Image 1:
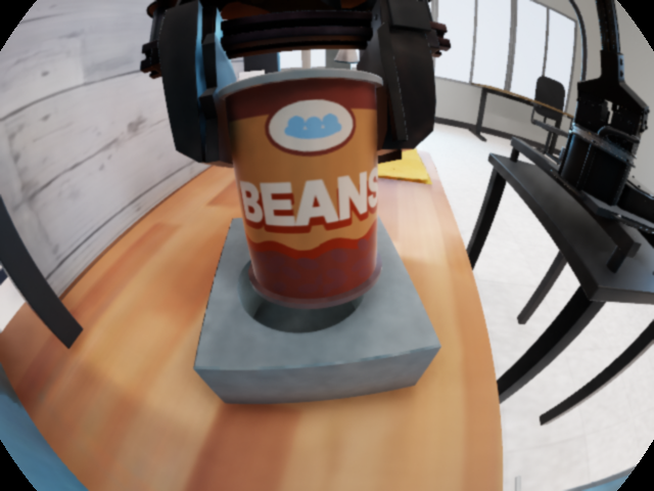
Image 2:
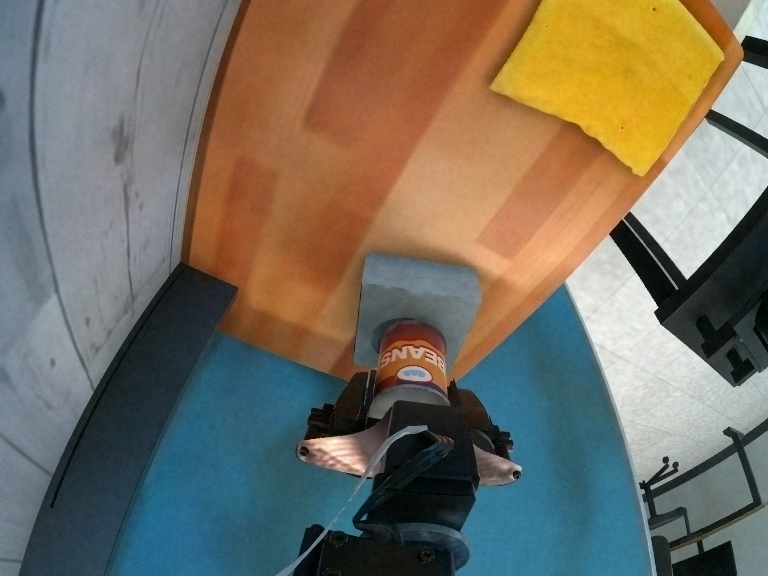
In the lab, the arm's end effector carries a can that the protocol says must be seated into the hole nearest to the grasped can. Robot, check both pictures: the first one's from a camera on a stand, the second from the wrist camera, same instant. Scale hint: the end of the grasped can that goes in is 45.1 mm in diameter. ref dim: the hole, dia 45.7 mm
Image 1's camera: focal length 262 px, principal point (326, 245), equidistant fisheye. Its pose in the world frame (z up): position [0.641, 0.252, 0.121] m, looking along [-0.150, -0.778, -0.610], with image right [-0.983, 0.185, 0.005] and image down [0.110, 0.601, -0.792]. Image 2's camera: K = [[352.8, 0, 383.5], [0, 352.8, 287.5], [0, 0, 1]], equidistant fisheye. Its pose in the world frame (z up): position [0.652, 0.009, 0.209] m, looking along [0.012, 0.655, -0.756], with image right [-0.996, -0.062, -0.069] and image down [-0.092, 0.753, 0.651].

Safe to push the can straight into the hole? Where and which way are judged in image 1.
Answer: No. Swing the can's back end 3° right and 11° to the near side, pivoting on its leading end. Shift the can 5 mm left and 1 mm to the near side. Then slide it straight in.
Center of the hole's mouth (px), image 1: (301, 278)
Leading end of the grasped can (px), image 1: (315, 265)
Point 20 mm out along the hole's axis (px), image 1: (297, 231)
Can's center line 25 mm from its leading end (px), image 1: (308, 194)
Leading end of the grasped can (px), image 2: (412, 347)
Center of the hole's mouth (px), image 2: (404, 341)
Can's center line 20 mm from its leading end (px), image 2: (411, 368)
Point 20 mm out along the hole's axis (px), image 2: (403, 366)
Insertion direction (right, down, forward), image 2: [0.07, -0.65, 0.76]
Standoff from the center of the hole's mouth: 5 mm
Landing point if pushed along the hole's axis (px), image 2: (412, 342)
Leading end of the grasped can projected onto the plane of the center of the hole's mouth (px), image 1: (315, 275)

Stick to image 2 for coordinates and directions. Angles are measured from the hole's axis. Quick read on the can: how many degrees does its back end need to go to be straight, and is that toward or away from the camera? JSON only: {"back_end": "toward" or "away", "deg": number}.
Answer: {"back_end": "away", "deg": 11}

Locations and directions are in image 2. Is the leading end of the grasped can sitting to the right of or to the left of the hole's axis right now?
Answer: Right
